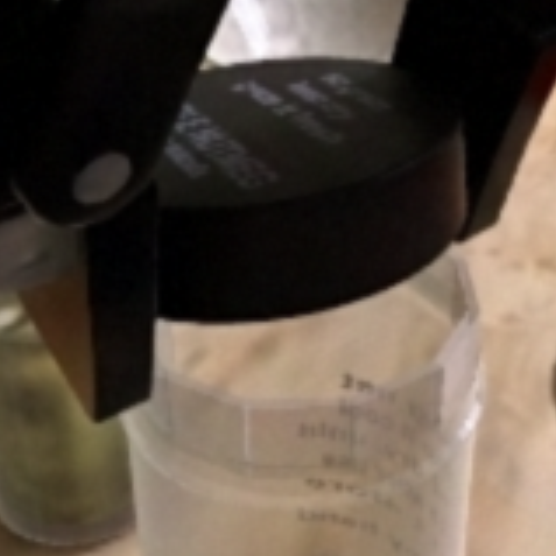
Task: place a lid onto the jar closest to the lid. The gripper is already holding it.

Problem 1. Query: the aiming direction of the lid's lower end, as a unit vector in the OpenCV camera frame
[0.11, 0.93, 0.36]

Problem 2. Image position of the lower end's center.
(266, 216)

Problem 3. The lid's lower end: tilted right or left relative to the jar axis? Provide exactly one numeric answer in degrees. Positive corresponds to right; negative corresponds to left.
4

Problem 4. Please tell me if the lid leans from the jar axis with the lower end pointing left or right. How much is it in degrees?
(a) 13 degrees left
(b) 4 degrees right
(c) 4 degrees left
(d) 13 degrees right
b

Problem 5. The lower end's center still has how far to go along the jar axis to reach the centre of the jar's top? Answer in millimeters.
5.7 mm

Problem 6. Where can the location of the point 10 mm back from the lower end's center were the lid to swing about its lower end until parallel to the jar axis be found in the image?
(263, 147)

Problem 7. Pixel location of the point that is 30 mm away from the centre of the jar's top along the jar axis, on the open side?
(291, 61)

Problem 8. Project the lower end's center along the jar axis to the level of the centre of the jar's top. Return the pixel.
(268, 254)

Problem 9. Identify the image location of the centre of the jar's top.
(300, 285)

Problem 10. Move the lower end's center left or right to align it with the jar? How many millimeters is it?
3.8 mm right

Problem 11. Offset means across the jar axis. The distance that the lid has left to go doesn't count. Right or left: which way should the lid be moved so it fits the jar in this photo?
right

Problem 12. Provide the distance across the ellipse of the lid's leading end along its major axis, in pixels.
401

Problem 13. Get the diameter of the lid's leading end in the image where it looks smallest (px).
178

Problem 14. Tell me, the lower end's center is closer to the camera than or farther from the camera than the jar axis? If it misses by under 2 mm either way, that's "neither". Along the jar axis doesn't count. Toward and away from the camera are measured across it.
Farther

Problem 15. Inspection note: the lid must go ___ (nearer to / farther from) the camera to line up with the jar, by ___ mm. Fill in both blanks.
Nearer to, 7.4 mm

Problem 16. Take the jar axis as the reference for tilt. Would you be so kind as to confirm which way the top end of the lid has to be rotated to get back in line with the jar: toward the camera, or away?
Toward

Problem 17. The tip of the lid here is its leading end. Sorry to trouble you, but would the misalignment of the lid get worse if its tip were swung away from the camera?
No

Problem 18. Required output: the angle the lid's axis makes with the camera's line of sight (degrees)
64
